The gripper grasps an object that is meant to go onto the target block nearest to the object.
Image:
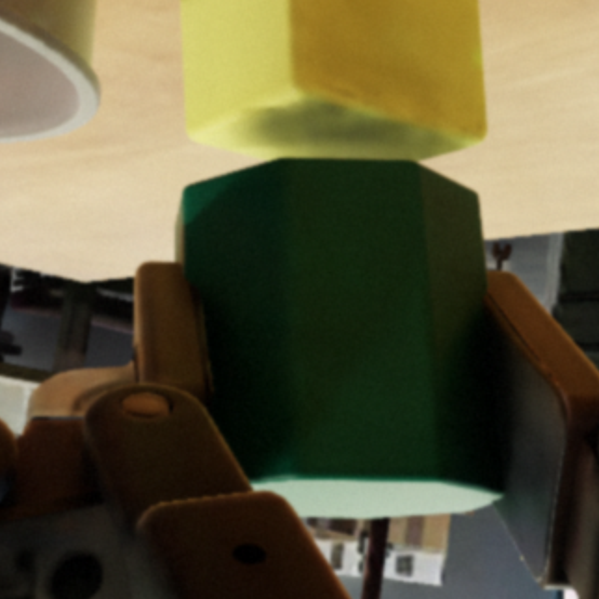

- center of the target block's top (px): (325, 145)
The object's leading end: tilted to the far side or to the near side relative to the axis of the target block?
far side
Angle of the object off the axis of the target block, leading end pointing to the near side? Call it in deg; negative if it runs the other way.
-8
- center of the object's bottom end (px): (319, 207)
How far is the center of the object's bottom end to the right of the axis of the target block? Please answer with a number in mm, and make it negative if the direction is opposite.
0.3
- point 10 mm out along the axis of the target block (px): (316, 217)
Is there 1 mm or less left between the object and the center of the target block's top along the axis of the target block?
no
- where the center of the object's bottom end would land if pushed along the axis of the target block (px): (327, 144)
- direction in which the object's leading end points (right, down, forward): [0.02, -0.92, 0.40]
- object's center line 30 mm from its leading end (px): (333, 438)
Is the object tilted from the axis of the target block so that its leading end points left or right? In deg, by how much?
left, 10°
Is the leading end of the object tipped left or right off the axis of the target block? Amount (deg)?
left, 10°
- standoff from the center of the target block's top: 8.8 mm
